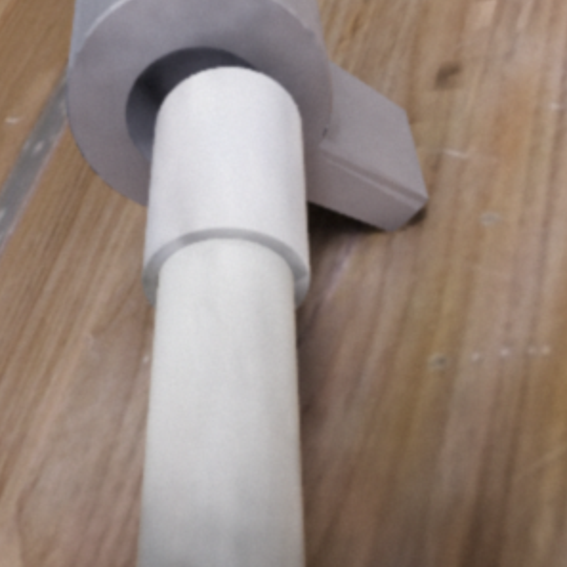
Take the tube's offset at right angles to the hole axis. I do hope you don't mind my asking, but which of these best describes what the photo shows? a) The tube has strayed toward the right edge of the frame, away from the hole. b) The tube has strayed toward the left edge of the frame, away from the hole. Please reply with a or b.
a
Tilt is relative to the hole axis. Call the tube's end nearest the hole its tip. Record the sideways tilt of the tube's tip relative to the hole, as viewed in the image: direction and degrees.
Right, 3.3°
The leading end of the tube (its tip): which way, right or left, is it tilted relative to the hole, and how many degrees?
Right, 3.3°
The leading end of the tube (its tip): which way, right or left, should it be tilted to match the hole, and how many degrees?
Left, 3.3°
